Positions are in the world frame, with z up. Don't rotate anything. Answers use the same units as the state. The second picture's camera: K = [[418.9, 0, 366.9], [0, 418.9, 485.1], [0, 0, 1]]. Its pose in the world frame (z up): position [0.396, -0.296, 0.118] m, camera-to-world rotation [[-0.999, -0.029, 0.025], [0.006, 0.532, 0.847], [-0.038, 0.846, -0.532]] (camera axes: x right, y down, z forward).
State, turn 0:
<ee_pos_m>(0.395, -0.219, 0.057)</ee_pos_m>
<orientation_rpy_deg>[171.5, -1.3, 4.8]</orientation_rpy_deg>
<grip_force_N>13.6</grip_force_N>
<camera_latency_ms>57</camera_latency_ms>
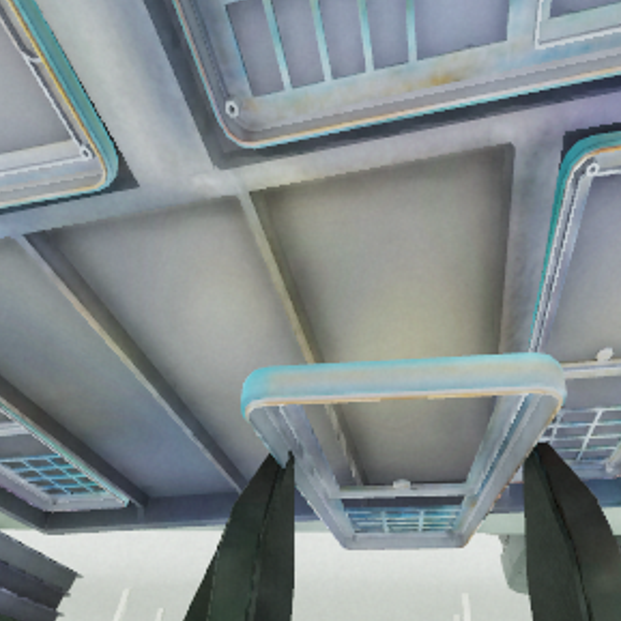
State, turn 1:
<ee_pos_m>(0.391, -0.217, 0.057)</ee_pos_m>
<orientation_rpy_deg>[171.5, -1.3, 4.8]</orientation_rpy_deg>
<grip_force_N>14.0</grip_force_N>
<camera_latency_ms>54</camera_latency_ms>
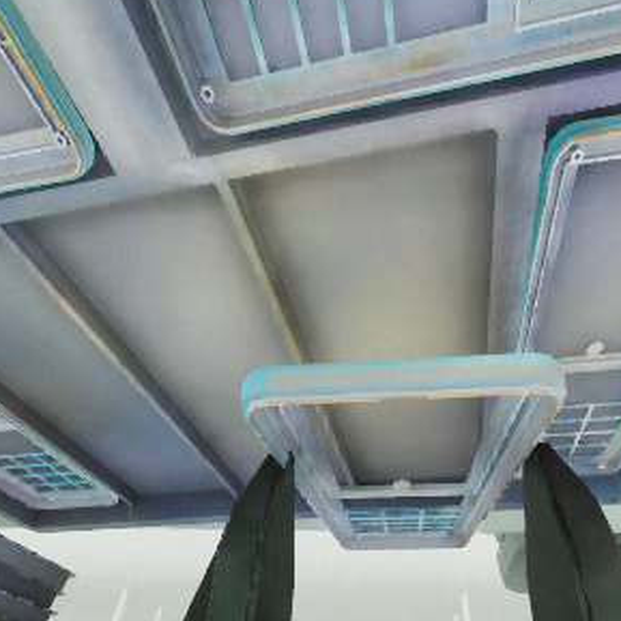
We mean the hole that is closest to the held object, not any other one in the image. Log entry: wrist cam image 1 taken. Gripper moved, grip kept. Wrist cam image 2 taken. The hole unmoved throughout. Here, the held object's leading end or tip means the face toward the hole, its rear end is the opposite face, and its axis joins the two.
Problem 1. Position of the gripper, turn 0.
(0.395, -0.219, 0.057)
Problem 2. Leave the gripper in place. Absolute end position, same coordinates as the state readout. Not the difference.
(0.391, -0.217, 0.057)
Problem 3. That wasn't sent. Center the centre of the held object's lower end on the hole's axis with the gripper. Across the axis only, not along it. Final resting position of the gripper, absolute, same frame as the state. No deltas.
(0.392, -0.220, 0.057)
